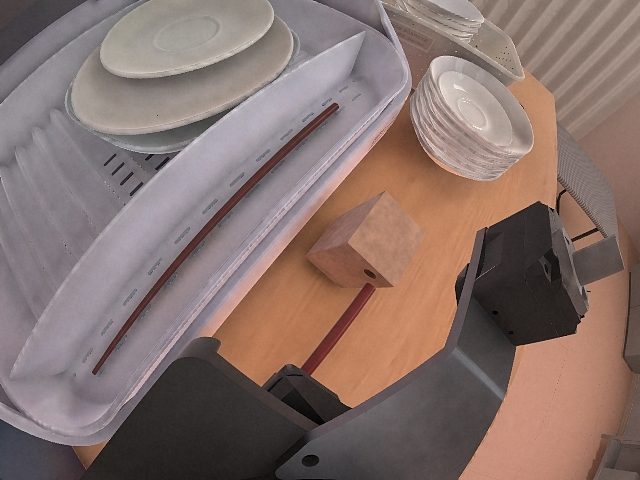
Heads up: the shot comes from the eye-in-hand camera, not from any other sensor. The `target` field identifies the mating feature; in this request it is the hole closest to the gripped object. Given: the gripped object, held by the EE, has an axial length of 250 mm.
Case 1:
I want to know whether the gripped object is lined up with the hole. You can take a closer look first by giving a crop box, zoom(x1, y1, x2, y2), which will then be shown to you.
zoom(320, 250, 420, 350)
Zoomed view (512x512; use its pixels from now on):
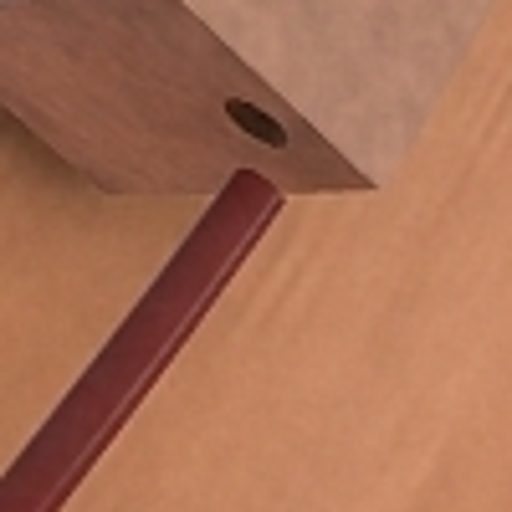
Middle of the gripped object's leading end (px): x=260, y=186
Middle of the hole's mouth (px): x=256, y=123
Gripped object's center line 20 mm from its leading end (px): x=147, y=340
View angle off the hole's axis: 69°
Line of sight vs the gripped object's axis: 71°
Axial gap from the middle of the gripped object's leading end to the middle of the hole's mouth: 4.8 mm
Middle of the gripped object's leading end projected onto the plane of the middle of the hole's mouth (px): x=284, y=150
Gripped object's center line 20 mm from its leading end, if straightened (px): x=153, y=343
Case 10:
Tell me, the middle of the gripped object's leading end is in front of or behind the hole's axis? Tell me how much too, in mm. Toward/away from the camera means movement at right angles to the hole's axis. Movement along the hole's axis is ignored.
1.9 mm behind
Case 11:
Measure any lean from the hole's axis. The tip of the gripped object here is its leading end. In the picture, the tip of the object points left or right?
right
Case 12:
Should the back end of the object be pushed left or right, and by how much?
Right, 2°
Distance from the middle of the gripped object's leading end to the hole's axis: 4.5 mm
